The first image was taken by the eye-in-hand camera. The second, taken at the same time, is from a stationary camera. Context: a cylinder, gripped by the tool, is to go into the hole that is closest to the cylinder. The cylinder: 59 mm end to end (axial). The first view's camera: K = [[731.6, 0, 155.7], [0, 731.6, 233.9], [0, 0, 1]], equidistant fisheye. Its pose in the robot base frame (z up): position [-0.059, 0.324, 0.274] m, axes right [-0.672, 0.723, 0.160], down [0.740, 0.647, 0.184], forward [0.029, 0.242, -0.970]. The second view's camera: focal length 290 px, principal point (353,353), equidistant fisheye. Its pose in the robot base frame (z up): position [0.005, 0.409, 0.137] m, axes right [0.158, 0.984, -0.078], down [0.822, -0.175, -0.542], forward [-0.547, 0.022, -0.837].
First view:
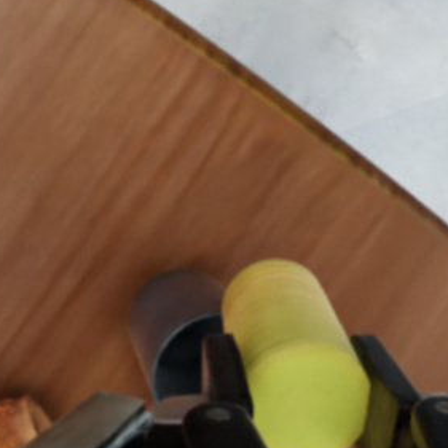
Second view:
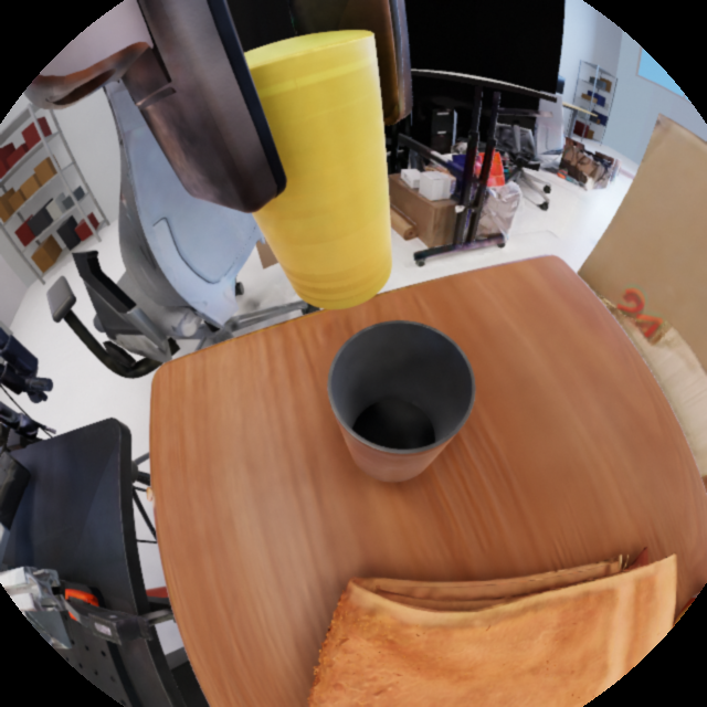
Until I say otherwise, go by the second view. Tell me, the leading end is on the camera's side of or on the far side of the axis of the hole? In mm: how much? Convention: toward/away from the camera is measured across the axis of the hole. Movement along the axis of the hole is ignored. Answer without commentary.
far side, 26 mm

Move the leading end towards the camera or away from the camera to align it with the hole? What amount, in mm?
towards, 26 mm

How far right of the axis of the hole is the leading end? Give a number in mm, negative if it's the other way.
-17

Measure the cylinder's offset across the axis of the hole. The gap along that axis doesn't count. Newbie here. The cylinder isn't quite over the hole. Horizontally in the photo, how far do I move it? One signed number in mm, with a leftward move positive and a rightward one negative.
-17 mm

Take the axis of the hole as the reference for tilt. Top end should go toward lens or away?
away

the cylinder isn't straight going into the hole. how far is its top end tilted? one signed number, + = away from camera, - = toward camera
-12°

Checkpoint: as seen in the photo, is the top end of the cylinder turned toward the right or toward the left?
left

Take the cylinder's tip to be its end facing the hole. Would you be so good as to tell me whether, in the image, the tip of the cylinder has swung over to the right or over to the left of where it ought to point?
It has swung 3° over to the right.

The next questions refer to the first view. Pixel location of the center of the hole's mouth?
(218,377)

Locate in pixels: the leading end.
(273,308)

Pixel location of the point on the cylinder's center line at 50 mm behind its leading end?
(298,389)

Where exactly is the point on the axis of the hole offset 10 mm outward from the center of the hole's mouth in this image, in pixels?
(226,389)

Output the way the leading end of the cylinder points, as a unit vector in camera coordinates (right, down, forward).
[0.04, -0.26, 0.96]

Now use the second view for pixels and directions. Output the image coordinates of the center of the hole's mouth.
(402,379)

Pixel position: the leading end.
(340,265)

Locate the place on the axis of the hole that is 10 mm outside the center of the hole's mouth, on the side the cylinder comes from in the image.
(405,361)

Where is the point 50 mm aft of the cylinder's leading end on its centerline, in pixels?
(290,94)

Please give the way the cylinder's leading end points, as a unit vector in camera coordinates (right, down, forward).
[0.13, 0.36, 0.92]

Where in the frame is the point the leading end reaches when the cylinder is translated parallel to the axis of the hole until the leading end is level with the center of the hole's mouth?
(347,313)

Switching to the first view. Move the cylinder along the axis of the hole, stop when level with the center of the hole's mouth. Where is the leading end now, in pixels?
(252,289)
